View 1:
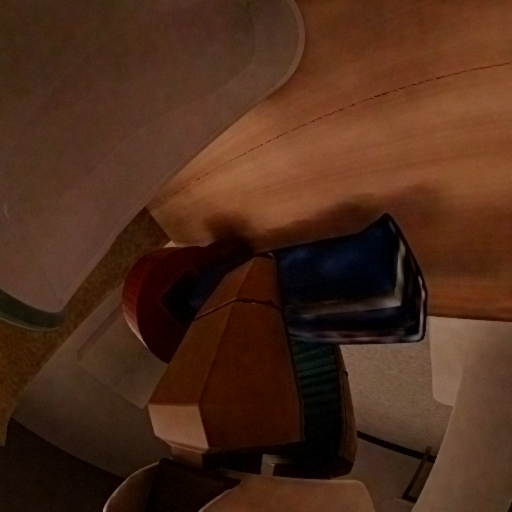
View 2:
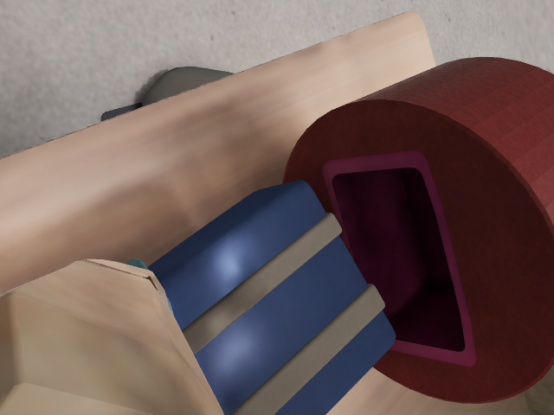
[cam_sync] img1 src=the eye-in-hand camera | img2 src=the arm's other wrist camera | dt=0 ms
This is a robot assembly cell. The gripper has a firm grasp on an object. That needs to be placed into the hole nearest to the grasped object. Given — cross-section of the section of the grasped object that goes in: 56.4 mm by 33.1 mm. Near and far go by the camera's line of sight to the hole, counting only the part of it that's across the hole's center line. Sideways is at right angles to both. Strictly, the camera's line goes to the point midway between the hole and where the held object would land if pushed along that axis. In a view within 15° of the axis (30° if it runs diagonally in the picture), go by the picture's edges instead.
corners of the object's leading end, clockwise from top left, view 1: (206, 268), (256, 307), (240, 341), (184, 304)
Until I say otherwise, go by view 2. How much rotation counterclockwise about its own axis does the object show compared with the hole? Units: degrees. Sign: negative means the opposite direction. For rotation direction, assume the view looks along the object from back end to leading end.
9
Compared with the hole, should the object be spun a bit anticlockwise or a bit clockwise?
clockwise
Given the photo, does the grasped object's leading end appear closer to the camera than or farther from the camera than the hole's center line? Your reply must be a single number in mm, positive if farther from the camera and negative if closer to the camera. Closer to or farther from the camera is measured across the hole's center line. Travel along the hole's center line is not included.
8.5
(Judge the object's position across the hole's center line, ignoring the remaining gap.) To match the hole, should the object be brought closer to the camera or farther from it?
Closer
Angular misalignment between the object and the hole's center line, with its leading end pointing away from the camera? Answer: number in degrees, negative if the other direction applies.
-12
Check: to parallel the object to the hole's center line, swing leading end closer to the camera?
no
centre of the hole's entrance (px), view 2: (397, 260)
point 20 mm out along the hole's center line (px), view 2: (356, 291)
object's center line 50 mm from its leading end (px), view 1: (266, 302)
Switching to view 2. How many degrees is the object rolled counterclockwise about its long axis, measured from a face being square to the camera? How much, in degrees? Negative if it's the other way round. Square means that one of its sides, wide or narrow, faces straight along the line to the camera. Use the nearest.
-21
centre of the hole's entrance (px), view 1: (197, 309)
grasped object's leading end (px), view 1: (223, 306)
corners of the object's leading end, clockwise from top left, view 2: (257, 188), (312, 174), (406, 338), (340, 326)
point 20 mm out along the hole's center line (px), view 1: (210, 315)
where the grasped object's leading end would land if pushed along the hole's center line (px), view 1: (213, 303)
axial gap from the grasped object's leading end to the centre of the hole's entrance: 14.7 mm
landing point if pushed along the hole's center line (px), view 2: (357, 239)
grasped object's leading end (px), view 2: (328, 259)
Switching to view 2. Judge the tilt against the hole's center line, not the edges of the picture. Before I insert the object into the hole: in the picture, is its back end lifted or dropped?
Dropped
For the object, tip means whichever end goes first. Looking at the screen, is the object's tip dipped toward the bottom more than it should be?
No
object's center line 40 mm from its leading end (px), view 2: (228, 344)
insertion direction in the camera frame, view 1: [-0.65, -0.02, 0.76]
